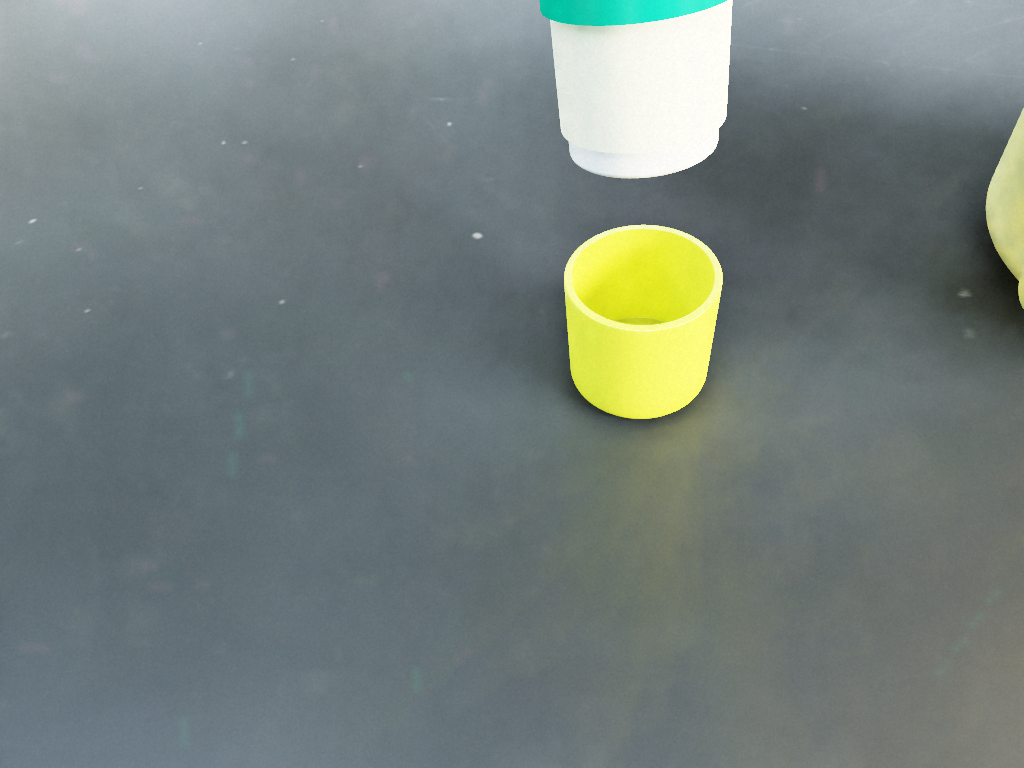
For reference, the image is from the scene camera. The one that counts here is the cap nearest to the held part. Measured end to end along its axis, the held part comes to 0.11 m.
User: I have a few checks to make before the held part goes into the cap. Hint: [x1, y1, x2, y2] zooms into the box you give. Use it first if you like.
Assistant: [440, 0, 950, 510]
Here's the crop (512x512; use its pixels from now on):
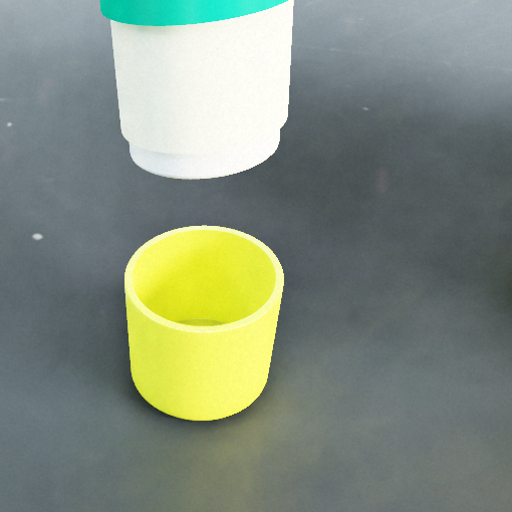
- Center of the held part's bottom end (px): (203, 148)
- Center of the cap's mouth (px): (203, 275)
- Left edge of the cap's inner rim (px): (132, 273)
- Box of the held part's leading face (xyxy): [130, 119, 279, 180]
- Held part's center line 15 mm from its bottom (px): (201, 55)
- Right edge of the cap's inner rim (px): (276, 276)
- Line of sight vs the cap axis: 48°
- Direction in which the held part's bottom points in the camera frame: [0.14, 0.75, 0.64]
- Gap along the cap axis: 26.3 mm
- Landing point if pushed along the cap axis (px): (198, 265)
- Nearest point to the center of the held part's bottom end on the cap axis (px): (208, 157)
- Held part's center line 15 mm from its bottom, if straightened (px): (207, 62)
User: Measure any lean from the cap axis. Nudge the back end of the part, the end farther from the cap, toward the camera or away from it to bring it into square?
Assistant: Toward the camera
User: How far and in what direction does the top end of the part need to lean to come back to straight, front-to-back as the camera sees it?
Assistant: 10° toward the camera
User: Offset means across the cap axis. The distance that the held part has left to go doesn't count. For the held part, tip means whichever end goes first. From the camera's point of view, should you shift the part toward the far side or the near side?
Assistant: The near side
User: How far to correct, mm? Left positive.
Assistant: -1.0 mm
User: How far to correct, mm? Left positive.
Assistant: -1.0 mm
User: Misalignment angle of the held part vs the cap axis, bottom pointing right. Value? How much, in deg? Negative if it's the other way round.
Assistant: +4
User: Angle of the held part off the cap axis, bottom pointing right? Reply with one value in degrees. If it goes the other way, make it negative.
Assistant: +4
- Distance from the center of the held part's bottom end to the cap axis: 2.9 mm
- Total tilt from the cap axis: 10°
